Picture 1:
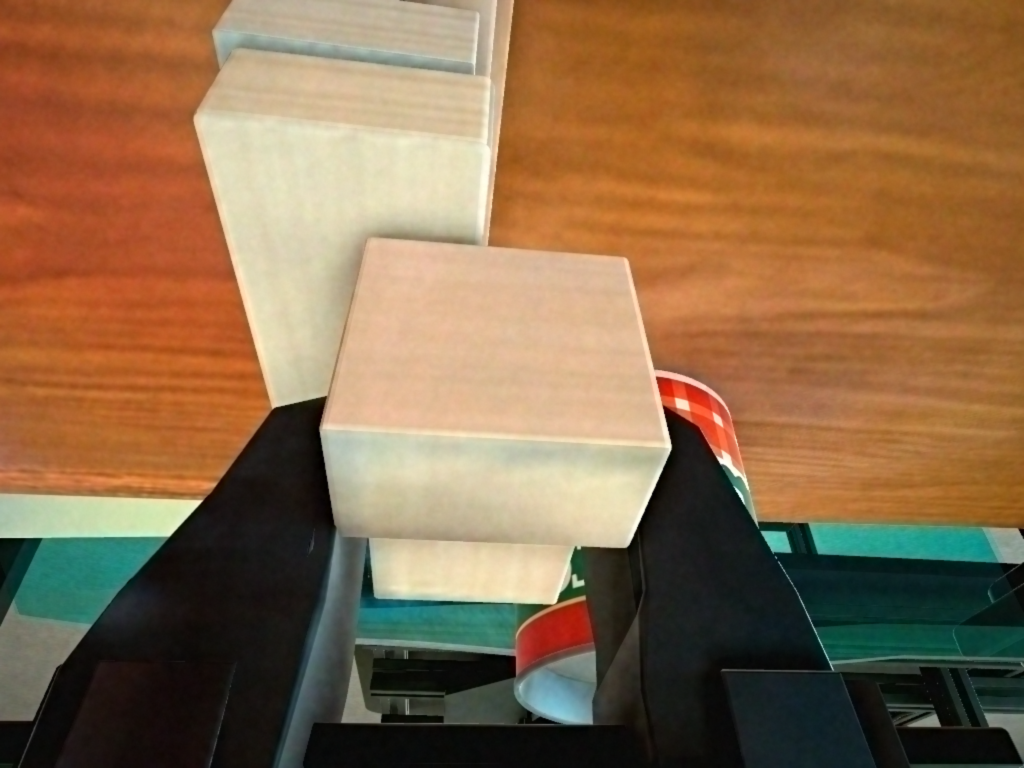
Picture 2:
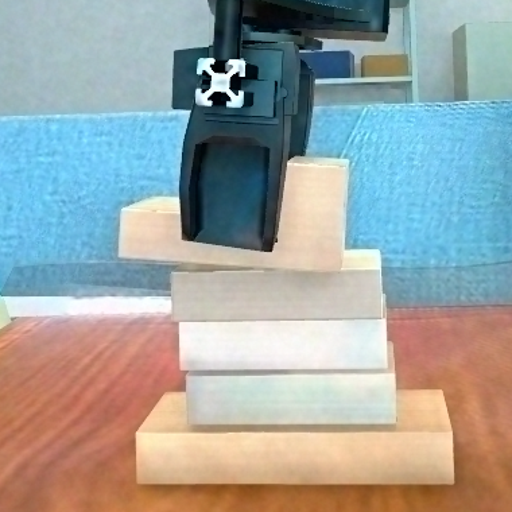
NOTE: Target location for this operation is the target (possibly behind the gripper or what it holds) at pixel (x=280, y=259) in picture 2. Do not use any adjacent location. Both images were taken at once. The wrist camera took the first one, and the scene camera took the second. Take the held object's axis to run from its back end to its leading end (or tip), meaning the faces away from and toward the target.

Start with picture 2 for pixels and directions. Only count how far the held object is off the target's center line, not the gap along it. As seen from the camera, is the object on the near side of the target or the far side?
near

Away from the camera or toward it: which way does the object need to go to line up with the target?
away

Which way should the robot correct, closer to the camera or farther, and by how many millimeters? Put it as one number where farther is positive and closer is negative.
+15 mm

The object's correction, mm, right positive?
13 mm

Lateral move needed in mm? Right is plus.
13 mm

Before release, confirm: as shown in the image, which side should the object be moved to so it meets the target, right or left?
Right

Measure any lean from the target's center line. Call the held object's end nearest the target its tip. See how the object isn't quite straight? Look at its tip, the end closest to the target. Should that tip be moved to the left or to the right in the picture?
Right
